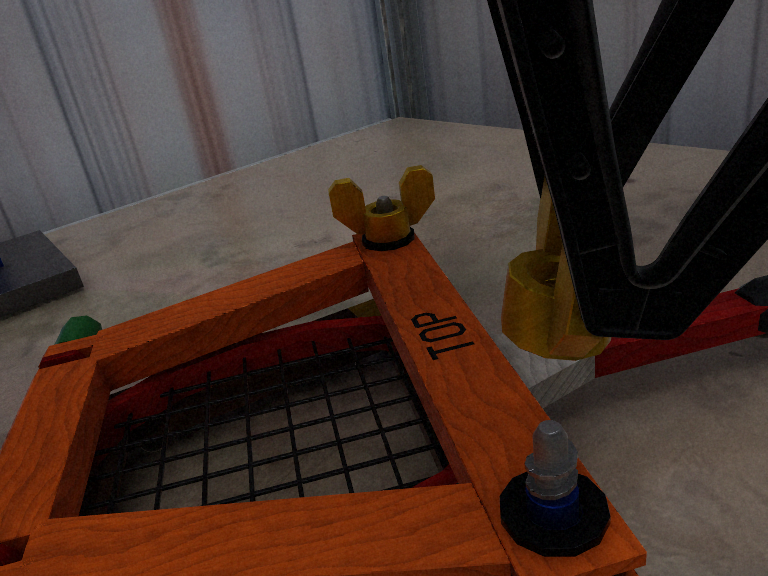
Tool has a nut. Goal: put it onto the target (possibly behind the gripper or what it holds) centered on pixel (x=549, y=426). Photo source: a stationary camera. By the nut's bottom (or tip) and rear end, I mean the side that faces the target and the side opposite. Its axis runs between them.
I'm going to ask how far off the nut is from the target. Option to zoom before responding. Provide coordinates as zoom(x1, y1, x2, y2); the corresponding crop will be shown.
zoom(400, 250, 710, 560)
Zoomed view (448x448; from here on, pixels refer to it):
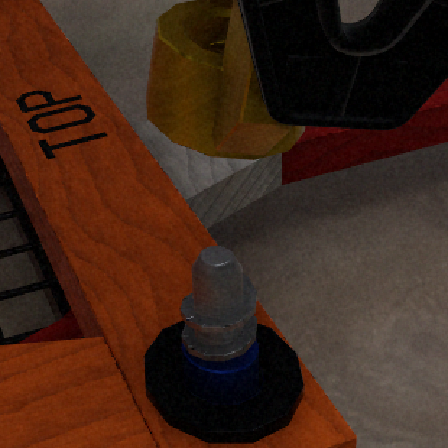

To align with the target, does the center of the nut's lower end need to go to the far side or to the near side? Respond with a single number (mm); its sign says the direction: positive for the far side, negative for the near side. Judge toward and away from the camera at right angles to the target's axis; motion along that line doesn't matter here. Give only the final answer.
1

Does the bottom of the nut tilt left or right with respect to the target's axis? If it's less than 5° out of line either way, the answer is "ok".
Left

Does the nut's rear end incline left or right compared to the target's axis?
Right

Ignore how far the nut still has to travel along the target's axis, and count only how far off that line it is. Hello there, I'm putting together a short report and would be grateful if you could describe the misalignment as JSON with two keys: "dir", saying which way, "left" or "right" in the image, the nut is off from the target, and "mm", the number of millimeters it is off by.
{"dir": "right", "mm": 2}

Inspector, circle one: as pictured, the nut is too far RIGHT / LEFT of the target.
Right

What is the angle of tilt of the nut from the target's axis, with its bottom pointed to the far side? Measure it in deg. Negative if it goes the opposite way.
0

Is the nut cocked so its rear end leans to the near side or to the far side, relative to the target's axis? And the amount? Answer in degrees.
0°

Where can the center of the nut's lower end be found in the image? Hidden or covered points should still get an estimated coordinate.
(222, 117)

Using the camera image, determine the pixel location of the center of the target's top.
(216, 255)

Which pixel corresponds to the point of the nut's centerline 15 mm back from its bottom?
(239, 25)

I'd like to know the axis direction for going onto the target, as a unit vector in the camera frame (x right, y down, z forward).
[0.15, 0.88, 0.44]

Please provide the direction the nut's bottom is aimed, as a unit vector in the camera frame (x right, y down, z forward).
[-0.03, 0.87, 0.48]

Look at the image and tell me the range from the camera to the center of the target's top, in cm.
15.7 cm

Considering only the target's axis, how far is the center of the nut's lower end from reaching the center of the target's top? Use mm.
26 mm

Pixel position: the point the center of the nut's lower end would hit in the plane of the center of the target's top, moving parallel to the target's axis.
(227, 259)

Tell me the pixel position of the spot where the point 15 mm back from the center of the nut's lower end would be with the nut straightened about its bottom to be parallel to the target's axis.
(219, 24)

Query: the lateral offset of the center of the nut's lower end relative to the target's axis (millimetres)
2 mm
